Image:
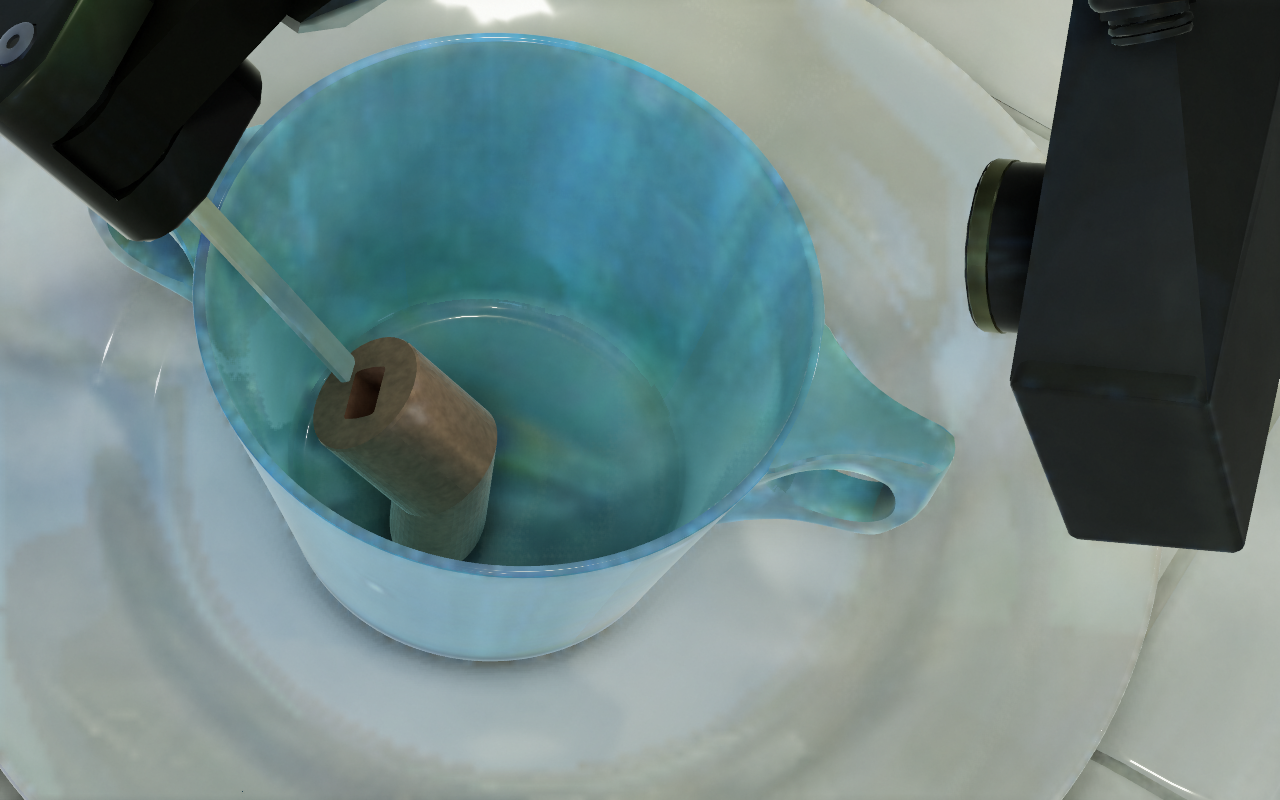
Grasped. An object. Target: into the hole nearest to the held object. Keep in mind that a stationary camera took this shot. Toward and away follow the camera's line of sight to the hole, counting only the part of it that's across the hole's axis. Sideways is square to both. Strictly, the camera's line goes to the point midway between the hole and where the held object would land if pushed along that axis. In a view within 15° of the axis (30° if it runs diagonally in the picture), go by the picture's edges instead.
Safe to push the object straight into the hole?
No. Tilt the object's tail end 4.7 degrees down in the image and 7.7 degrees away from the camera, pivoting on its leading end. Turn it 3.0 degrees counterclockwise, as seen from its tail end. Then slide it straight in.
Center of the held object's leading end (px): (349, 371)
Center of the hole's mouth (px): (364, 392)
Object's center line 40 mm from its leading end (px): (215, 230)
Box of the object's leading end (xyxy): [342, 358, 356, 384]
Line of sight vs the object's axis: 46.4 degrees
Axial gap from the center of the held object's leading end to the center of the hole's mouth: 6 mm
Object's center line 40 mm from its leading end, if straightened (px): (184, 232)
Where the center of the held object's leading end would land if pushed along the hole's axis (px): (373, 391)
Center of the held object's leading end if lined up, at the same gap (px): (340, 372)
